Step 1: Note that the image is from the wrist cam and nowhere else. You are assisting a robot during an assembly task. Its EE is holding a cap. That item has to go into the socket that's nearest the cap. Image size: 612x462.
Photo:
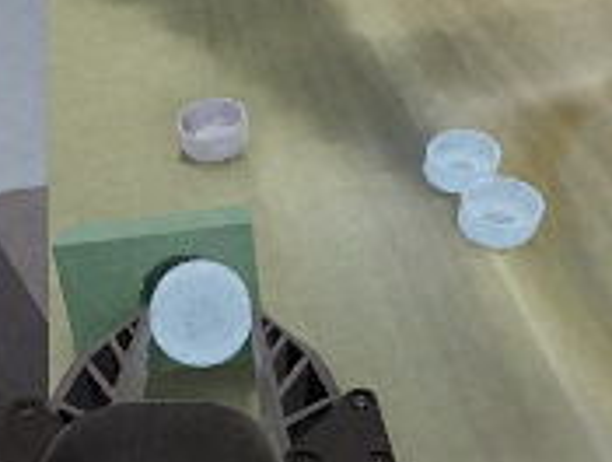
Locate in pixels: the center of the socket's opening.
(187, 302)

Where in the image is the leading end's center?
(201, 308)

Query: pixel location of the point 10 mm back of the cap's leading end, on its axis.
(200, 317)

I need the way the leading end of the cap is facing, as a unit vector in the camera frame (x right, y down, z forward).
[0.00, -0.31, 0.95]

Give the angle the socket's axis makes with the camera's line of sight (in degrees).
20°

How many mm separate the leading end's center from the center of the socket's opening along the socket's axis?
Hard to tell at this size: roughly 0 to 8 mm. A closer look would help.

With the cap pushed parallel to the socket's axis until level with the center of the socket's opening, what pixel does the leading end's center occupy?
(201, 302)

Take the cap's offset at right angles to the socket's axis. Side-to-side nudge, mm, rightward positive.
-4.9 mm

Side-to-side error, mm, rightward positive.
4.9 mm
